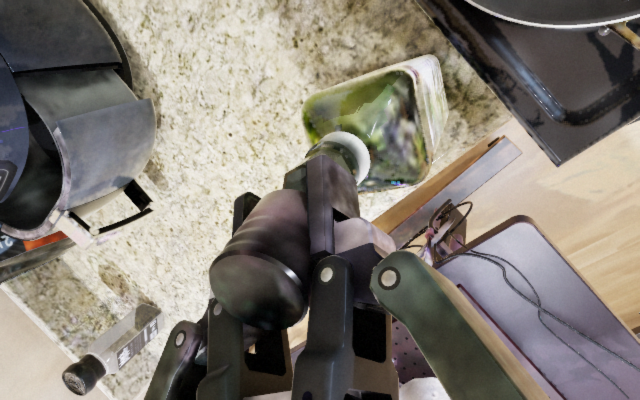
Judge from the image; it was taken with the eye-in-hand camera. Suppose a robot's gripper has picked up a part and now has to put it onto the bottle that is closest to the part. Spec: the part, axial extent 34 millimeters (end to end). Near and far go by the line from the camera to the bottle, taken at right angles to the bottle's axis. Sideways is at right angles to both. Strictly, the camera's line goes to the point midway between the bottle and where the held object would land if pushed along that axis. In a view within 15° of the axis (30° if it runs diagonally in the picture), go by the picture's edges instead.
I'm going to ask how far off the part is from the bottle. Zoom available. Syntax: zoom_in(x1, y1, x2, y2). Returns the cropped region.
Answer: zoom_in(210, 130, 410, 330)
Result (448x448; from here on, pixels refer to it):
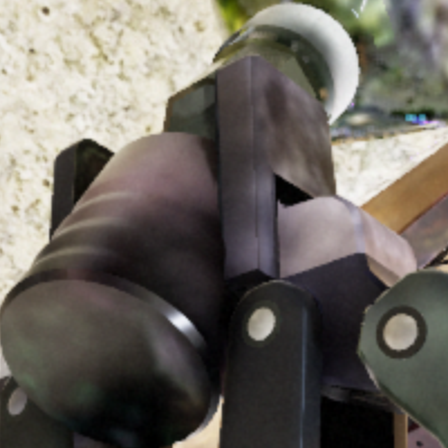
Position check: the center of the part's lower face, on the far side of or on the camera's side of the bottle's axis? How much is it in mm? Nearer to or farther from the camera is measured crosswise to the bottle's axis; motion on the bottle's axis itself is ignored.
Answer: 6 mm to the camera's side
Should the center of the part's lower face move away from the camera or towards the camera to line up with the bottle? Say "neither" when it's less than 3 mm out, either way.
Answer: away
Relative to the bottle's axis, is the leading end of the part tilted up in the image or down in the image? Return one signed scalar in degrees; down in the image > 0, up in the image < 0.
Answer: -9
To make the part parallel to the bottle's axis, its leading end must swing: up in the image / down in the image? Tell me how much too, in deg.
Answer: 9° down
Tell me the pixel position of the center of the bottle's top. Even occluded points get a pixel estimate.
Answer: (218, 138)
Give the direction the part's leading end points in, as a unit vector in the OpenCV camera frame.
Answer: [0.27, -0.51, 0.82]
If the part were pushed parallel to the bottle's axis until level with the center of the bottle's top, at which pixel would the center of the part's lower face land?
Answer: (260, 140)
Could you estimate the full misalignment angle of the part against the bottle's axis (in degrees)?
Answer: 10
